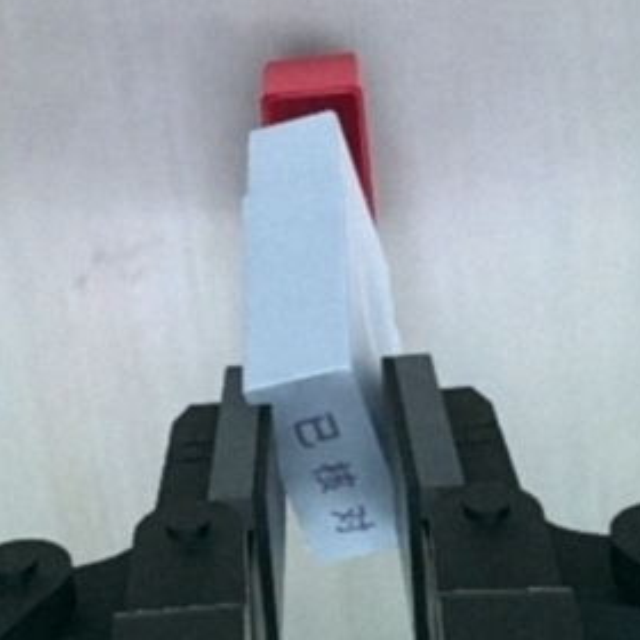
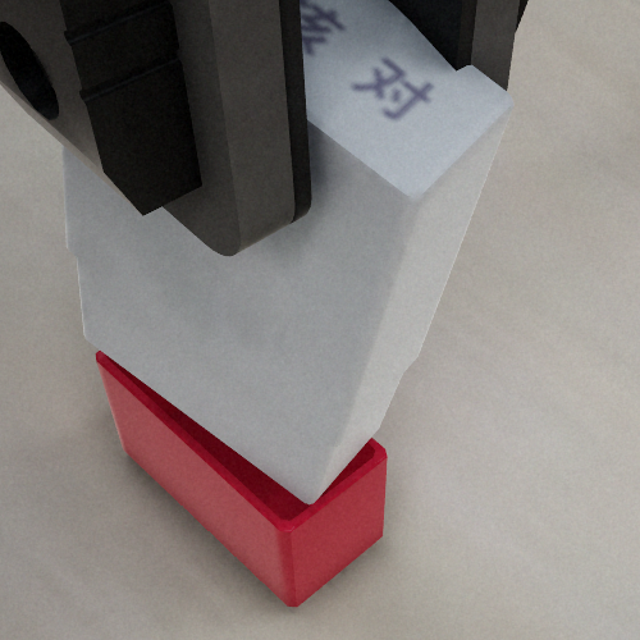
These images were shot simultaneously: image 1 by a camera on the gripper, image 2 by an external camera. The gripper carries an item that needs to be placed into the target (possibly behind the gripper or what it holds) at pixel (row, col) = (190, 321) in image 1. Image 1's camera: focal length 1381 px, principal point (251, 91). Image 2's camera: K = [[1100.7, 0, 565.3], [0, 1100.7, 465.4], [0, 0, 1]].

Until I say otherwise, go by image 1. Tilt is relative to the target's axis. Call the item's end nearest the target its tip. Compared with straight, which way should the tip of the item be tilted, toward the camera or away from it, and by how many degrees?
Away from the camera, 13°
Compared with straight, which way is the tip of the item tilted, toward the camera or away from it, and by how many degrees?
Toward the camera, 13°
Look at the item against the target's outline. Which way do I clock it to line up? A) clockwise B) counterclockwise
A
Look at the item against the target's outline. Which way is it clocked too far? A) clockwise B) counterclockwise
B
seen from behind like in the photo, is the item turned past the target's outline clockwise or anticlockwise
anticlockwise
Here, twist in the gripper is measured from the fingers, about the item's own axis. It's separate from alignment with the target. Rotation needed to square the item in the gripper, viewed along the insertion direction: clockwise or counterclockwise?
Clockwise
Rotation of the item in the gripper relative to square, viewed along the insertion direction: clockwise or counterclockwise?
Counterclockwise
